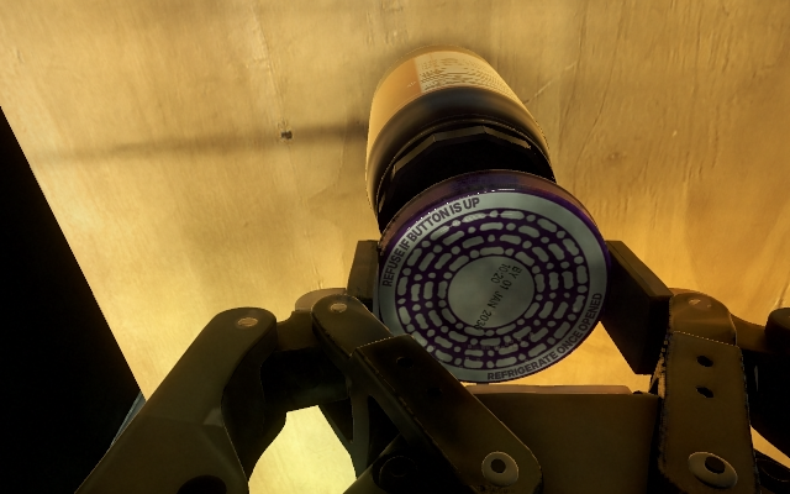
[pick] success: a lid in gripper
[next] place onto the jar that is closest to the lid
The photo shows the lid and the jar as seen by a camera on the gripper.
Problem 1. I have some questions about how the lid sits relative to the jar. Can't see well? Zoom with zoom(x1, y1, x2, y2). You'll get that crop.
zoom(250, 74, 670, 494)
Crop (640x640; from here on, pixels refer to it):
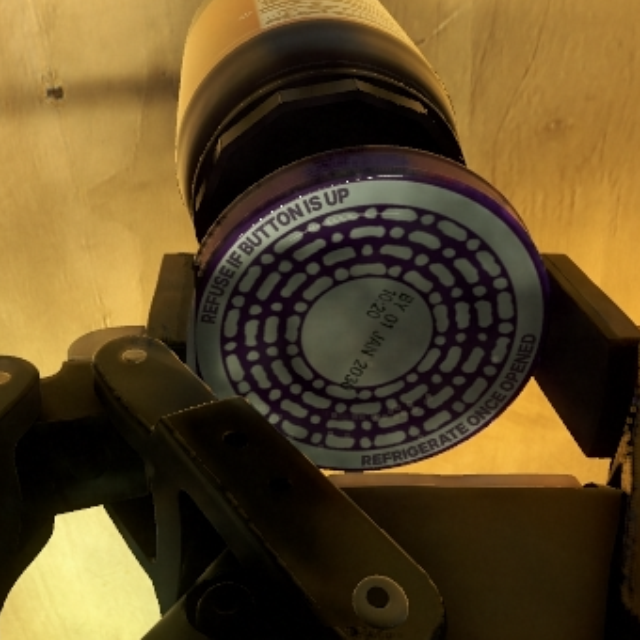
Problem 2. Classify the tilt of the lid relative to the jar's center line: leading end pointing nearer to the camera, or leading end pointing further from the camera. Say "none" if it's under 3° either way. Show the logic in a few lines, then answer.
If it were straight, the lid would be seen about 35° from end-on
It's seen about 34° from end-on
Its tail end leans 35 - 34 = 1° nearer to the camera, so its leading end points further from the camera
So: none
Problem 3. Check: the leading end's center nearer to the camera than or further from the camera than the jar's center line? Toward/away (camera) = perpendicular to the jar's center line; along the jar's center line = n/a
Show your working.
Leading end at (360, 310), jar at (334, 223)
Gap along the axis ≈ 27.1 mm
Pushed straight on, it lands at (340, 242)
Its miss has a component of 19.5 px further from the camera
Scale that way ≈ 4.0 px/mm
Offset = 19.5 / 4.0 = 4.9 mm
So: Further
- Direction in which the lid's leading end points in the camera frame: [0.00, -0.49, 0.87]
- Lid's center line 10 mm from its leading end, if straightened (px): (369, 340)
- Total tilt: 1°
